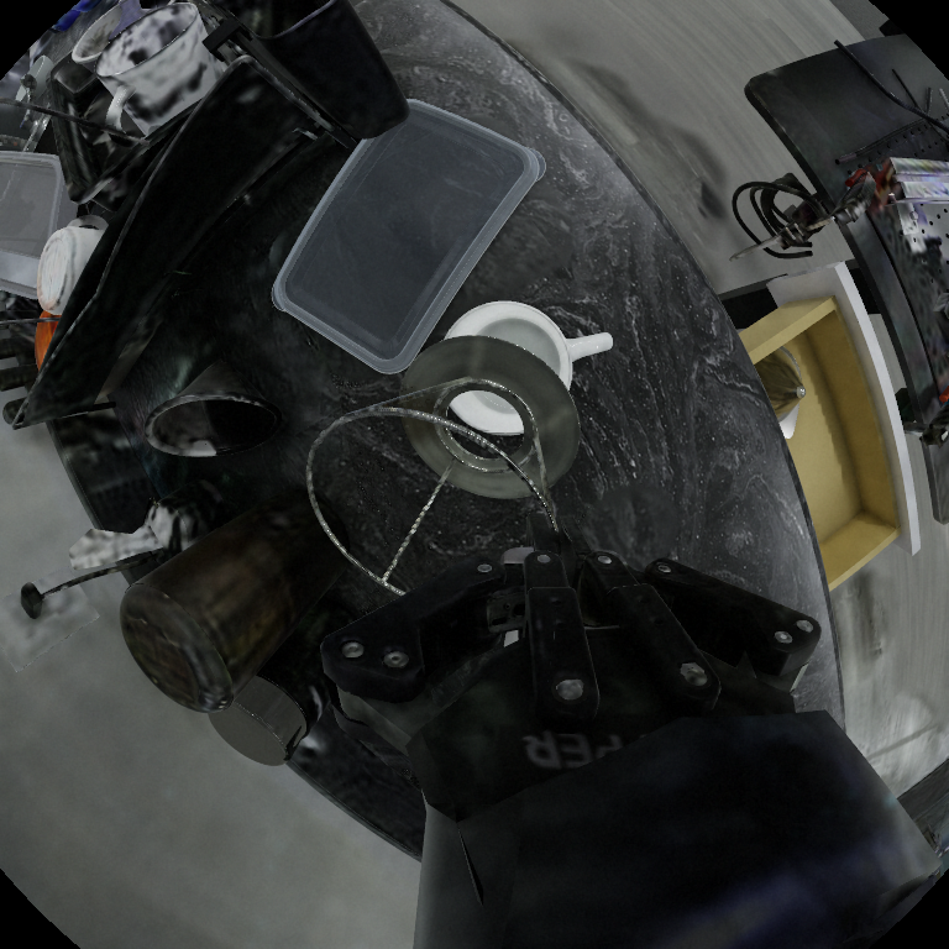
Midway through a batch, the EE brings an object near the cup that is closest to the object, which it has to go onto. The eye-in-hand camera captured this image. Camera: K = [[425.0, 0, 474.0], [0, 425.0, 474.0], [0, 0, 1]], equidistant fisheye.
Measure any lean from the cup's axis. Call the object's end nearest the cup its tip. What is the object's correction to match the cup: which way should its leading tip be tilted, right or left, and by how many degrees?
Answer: Left, 11.5 degrees

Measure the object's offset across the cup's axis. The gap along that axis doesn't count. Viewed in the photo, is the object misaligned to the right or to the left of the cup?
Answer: Left

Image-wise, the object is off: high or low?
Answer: Low

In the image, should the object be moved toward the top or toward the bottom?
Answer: Top

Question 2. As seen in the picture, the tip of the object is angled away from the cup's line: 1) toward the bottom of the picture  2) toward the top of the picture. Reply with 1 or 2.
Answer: 2

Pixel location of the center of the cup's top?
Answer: [504, 368]

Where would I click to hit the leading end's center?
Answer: [484, 425]

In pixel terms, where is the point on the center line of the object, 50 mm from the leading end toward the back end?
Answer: [449, 485]

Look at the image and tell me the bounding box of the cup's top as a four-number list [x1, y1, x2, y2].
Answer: [437, 300, 572, 435]

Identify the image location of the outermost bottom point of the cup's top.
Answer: [503, 436]

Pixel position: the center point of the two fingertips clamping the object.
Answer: [548, 536]

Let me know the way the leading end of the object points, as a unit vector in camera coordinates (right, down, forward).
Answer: [0.33, -0.61, 0.72]

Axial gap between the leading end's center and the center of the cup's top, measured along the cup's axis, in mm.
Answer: Can't tell exactly when looking along the axis: probably 12 to 38 mm. A look from the side would settle it.

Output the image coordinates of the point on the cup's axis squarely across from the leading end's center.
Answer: [499, 370]

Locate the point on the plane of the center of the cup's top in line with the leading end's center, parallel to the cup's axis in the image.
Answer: [490, 417]
